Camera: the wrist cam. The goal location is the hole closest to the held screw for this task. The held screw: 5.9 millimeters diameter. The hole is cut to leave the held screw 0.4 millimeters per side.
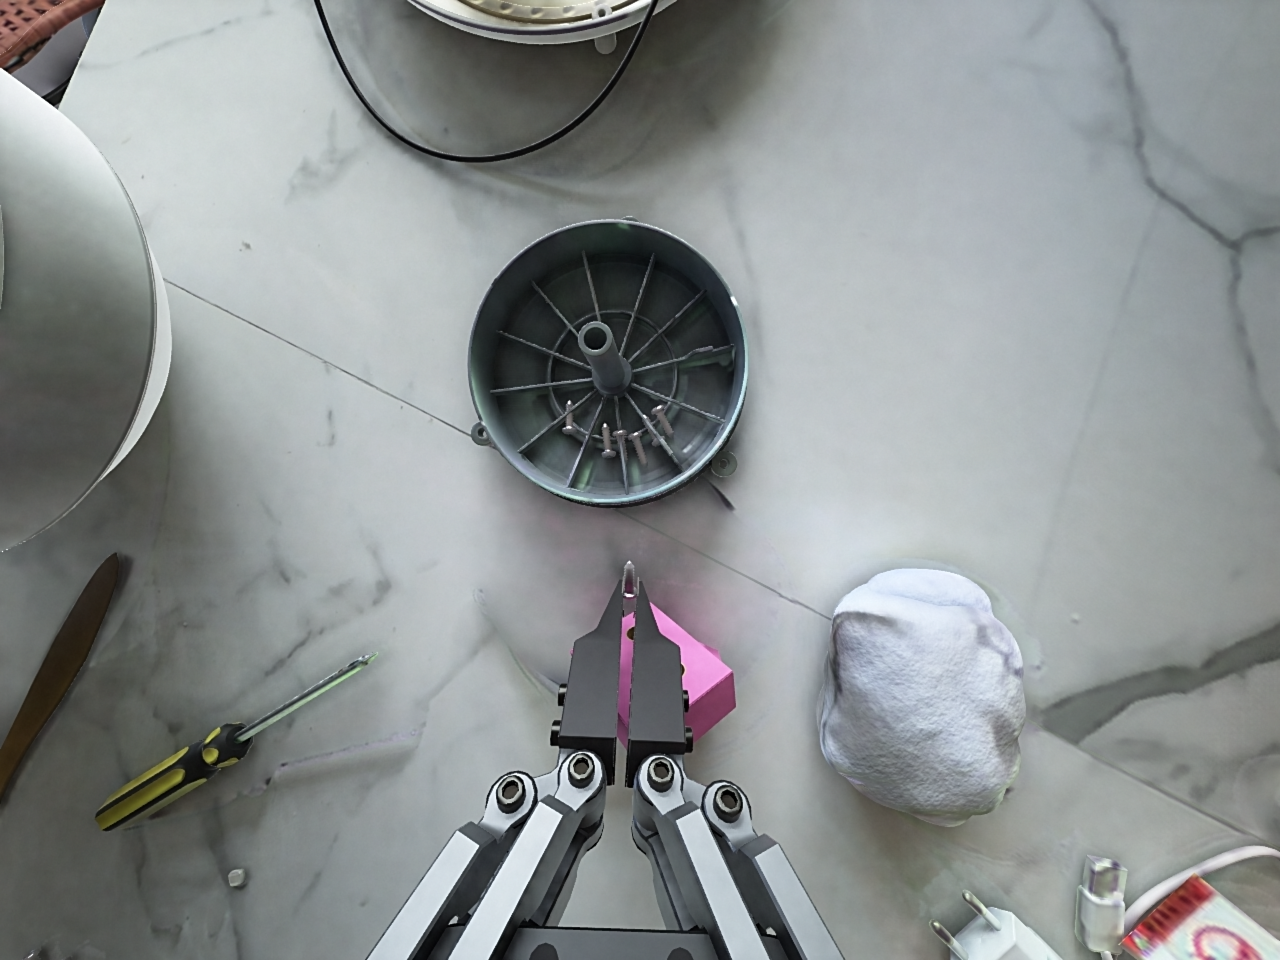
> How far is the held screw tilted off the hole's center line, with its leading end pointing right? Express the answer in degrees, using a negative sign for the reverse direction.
-9
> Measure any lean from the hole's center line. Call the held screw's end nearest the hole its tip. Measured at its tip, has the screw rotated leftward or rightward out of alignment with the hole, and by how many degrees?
Leftward, 9°
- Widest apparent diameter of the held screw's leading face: 17 px
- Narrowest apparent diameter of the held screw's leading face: 11 px
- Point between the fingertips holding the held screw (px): x=629, y=576
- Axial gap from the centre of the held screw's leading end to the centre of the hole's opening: 14 mm
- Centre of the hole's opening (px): x=636, y=632
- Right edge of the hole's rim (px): x=645, y=630
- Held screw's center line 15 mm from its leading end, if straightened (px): x=622, y=561
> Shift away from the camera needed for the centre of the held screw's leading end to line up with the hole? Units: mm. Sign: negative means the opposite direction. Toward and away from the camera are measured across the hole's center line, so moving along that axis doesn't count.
-3
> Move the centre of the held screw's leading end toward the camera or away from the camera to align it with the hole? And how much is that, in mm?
Toward, 3 mm
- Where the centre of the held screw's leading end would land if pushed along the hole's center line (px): x=635, y=626
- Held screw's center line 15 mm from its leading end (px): x=629, y=562
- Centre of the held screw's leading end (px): x=629, y=596
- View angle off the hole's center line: 46°
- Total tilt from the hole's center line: 9°
